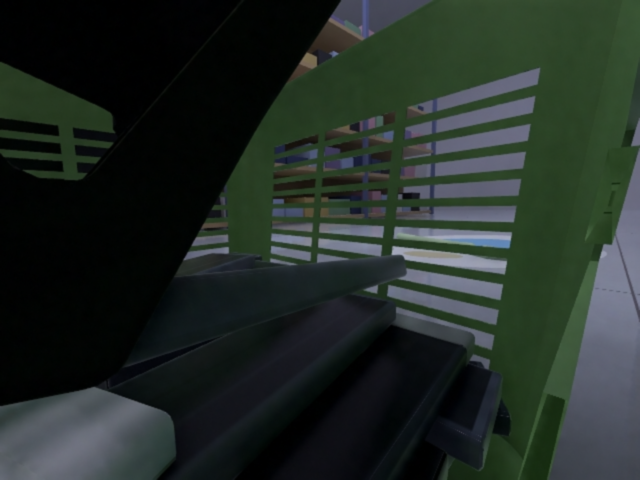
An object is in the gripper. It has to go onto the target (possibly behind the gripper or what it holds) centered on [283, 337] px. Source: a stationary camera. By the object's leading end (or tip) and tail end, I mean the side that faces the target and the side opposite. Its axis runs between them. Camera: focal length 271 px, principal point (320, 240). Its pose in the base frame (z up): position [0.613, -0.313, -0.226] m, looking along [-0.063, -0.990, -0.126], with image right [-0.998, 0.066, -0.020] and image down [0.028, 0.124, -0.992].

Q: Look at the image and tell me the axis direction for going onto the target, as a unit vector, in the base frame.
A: [0.00, 0.00, -1.00]
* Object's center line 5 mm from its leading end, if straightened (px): (291, 281)
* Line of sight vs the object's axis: 85°
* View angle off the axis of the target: 63°
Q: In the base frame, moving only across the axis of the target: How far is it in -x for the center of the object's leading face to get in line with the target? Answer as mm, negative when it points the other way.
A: -3.0
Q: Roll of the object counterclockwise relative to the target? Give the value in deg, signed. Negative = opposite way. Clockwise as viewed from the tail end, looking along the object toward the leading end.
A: +2
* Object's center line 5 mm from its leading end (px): (289, 280)
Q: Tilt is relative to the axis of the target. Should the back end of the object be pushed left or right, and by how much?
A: Right, 5°
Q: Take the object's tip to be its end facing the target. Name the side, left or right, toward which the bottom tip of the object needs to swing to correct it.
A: left
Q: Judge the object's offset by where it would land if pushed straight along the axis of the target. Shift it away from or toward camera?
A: Away
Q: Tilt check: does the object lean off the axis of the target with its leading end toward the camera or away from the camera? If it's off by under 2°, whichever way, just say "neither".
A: Toward
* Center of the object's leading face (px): (292, 300)
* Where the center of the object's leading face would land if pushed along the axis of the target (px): (293, 345)
